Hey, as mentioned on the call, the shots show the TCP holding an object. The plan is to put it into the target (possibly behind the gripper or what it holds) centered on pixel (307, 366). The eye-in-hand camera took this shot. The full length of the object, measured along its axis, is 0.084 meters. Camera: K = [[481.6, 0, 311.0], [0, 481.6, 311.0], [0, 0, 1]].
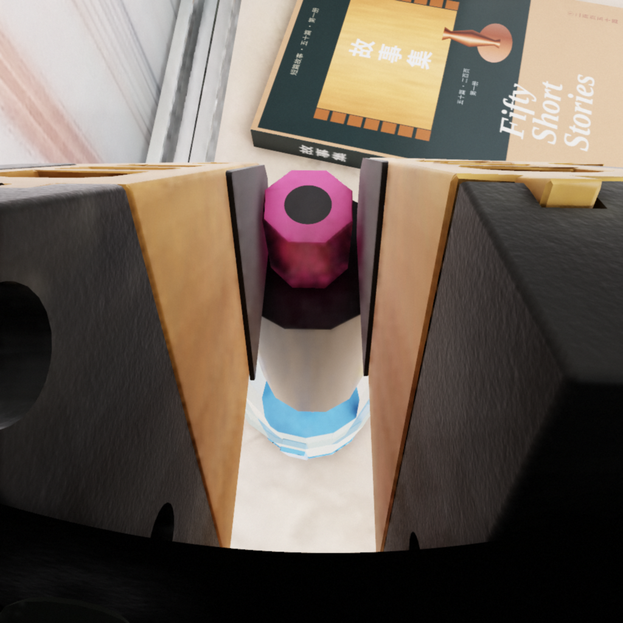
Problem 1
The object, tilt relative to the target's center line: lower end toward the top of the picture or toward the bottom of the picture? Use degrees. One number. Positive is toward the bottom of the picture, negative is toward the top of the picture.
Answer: 6
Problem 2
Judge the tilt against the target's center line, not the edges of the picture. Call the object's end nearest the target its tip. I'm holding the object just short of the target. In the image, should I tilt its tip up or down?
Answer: Up
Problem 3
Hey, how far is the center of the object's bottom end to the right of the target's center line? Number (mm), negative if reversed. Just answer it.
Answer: 2.0
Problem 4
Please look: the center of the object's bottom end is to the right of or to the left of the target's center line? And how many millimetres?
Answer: 2.0 mm right
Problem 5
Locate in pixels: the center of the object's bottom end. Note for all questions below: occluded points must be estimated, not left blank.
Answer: (313, 363)
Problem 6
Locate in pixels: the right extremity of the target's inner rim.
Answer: (376, 366)
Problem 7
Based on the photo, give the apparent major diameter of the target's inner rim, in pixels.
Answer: 137
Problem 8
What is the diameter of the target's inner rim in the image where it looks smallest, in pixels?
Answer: 133
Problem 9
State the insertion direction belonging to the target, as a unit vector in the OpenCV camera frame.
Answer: [0.02, 0.32, 0.95]
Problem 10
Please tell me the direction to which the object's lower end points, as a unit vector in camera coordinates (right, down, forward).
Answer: [0.01, 0.41, 0.91]
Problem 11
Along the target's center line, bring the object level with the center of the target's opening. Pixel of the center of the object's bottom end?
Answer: (313, 365)
